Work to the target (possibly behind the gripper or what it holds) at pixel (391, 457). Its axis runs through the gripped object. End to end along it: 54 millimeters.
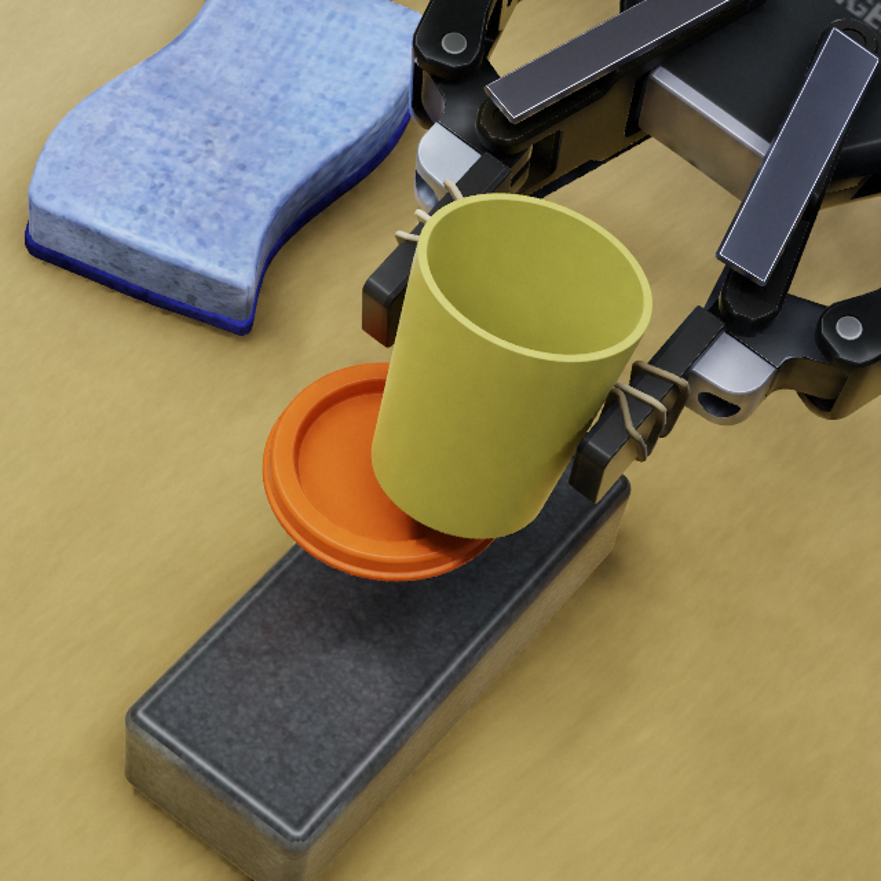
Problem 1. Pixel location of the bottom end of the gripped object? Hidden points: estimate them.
(458, 472)

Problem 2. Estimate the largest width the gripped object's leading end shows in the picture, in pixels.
182 px

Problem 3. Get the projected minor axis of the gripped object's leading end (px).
125 px

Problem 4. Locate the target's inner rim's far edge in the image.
(407, 380)

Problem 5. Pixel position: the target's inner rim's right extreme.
(487, 476)

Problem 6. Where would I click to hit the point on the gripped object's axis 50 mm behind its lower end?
(530, 289)

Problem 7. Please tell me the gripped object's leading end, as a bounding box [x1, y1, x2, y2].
[370, 406, 545, 541]

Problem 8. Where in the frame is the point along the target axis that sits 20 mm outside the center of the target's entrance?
(401, 400)

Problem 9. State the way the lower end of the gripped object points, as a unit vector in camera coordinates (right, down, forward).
[-0.26, 0.68, 0.68]

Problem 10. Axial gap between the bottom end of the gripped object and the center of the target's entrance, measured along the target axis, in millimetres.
8 mm

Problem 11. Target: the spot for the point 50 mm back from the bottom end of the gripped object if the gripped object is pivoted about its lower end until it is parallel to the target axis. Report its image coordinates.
(491, 319)

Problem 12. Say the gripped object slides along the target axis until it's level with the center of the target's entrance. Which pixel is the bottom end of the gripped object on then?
(453, 493)

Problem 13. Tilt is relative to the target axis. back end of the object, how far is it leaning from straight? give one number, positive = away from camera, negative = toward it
+11°

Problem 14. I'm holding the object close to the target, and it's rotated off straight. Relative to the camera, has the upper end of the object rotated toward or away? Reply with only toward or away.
away

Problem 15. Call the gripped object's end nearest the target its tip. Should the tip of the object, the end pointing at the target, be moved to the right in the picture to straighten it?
Yes

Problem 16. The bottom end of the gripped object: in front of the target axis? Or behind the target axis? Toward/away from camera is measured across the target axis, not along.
in front

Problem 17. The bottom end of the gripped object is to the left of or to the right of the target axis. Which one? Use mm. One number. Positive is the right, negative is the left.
14

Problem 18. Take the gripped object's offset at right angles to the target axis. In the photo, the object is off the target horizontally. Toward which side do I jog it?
The left side
